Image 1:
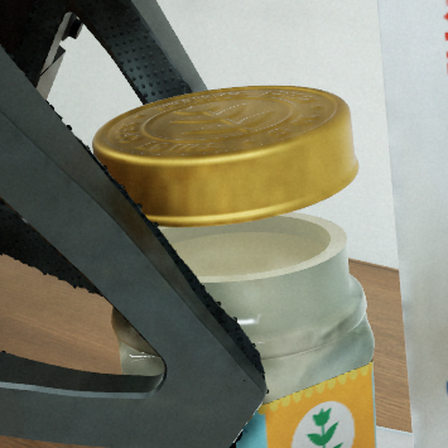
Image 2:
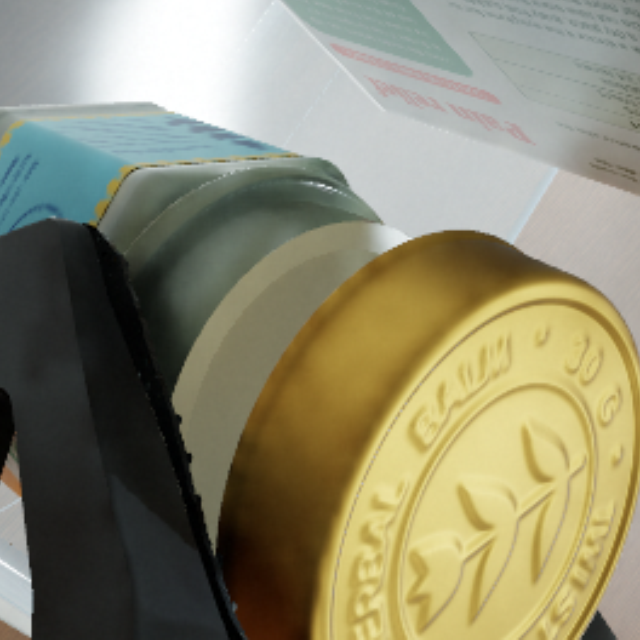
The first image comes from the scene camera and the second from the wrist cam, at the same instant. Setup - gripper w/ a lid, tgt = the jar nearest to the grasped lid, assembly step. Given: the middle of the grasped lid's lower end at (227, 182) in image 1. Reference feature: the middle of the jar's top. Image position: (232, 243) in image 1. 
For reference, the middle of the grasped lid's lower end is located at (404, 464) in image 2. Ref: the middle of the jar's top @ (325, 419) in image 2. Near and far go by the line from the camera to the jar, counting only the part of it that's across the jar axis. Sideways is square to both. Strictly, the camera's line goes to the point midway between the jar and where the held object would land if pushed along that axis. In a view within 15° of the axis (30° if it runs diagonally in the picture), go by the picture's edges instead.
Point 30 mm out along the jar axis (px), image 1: (218, 52)
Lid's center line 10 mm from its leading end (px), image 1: (219, 120)
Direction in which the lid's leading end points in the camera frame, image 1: [0.13, 0.93, 0.33]
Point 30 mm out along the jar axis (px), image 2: (603, 577)
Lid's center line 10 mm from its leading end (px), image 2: (498, 522)
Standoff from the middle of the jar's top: 9.8 mm
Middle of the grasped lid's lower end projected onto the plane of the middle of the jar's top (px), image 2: (326, 420)
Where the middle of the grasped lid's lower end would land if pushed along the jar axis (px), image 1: (232, 243)
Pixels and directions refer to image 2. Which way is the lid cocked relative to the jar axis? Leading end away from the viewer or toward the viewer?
Toward
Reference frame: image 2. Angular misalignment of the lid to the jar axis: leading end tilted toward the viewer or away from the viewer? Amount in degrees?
Toward, 3 degrees
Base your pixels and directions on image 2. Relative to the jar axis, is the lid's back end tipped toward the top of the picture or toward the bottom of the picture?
Down
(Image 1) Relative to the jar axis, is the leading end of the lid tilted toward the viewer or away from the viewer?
Away
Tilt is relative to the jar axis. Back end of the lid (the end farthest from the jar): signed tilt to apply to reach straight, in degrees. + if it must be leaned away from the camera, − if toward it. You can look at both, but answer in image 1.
2°
